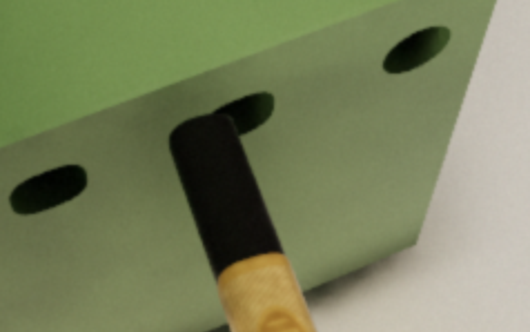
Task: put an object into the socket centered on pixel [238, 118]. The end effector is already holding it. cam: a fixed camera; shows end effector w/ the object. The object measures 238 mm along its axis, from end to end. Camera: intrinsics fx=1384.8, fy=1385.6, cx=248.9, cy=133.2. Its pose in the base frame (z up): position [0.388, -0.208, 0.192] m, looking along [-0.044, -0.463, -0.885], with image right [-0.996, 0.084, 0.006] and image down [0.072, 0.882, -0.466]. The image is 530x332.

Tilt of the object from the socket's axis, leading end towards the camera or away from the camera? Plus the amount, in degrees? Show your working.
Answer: If it were straight, the object would be seen about 64° from end-on
It's seen about 55° from end-on
Its tail end leans 64 - 55 = 9° towards the camera, so its leading end points away from the camera
=> Away, 9°

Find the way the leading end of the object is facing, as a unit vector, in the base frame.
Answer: [0.22, -0.96, -0.14]

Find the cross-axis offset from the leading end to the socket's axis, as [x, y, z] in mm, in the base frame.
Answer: [-5.7, -2.0, -8.8]

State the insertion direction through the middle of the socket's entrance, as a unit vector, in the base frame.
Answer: [0.33, -0.94, 0.00]

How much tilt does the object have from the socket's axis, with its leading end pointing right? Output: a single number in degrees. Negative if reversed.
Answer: 5

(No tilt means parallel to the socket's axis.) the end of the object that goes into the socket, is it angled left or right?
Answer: right

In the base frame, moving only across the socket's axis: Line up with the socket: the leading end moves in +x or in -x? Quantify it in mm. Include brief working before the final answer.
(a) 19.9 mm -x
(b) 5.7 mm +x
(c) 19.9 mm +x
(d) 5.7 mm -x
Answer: Move right ≈ 4.2 mm, along [-0.92, -0.33, 0.20]
Move away from the camera ≈ 9.8 mm, along [-0.19, -0.07, -0.98]
x: 4.2 × -0.92 + 9.8 × -0.19 = -5.7 mm
=> d

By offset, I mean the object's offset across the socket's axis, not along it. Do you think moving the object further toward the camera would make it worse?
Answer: Yes

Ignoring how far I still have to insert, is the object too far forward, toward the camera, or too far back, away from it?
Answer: It's too far forward.

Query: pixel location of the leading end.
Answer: [199, 131]

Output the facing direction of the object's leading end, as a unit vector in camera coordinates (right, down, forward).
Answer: [-0.31, -0.77, 0.56]

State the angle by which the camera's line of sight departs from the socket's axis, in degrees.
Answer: 64°

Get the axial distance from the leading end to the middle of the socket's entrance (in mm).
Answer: 4.1 mm

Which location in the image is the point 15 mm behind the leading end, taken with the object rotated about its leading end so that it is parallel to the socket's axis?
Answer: [262, 259]

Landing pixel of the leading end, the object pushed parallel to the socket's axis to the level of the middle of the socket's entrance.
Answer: [183, 98]
